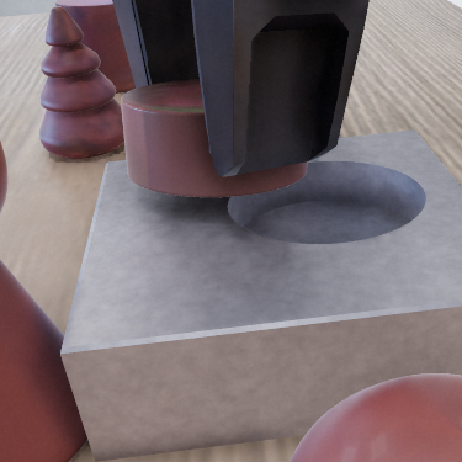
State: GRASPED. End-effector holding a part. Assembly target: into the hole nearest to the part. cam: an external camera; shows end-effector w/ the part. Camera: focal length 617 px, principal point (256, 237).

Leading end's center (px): (218, 172)
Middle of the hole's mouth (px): (325, 198)
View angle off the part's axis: 70°
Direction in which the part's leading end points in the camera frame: [0.01, 0.90, 0.43]
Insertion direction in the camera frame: [0.07, 0.84, 0.54]
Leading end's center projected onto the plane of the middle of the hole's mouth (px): (219, 187)
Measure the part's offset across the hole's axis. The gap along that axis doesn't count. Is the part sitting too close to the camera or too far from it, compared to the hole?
Too far
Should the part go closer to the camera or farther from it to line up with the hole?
Closer
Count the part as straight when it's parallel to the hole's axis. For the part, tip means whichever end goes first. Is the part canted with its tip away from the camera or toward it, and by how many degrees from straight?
Tip toward the camera, 7°
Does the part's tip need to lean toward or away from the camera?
It needs to lean away from the camera.
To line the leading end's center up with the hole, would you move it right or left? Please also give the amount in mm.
Right, 23.7 mm
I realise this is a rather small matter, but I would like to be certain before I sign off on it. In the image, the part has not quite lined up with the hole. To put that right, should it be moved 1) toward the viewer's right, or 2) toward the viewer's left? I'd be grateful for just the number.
1
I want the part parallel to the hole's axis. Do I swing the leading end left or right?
Right
